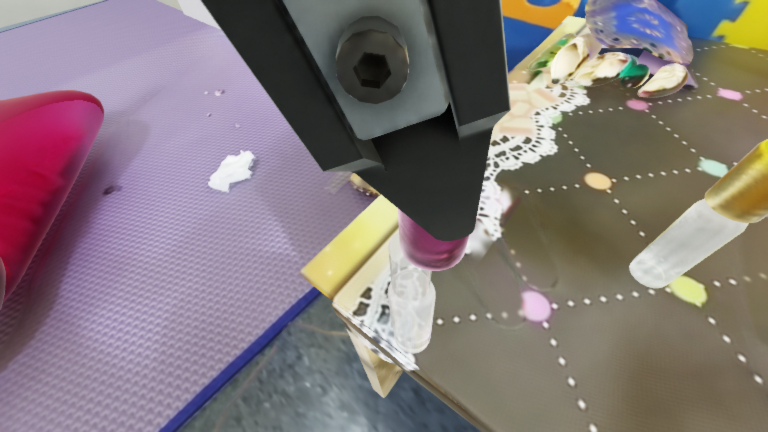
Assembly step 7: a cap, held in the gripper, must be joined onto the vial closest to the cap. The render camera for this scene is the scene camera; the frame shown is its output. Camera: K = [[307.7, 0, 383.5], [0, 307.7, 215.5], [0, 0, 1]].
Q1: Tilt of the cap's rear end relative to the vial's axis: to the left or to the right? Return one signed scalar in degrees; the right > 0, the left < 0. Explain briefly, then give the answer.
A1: Leading end at (432, 242)
10 mm back along its center line: (434, 217)
If it were straight, that would be at (435, 218)
The difference has a component of 0.2 px to the left
At about 4.39 px/mm, that's 0.2 / 4.39 = 0.0 mm
Its rear end leans asin(0.0 / 10) = 0° that way
Answer: 0

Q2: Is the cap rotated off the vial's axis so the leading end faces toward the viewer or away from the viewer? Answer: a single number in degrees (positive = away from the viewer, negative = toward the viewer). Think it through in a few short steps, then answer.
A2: If it were straight, the cap would be seen about 34° from end-on
It's seen about 36° from end-on
Its rear end leans 36 - 34 = 2° away from the viewer, so its leading end points toward the viewer
Answer: -2
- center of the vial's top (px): (411, 247)
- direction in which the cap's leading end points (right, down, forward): [0.06, 0.65, 0.76]
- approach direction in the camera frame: [0.06, 0.62, 0.78]
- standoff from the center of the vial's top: 4.5 mm
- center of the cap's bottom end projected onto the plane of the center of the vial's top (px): (431, 251)
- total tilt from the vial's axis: 2°
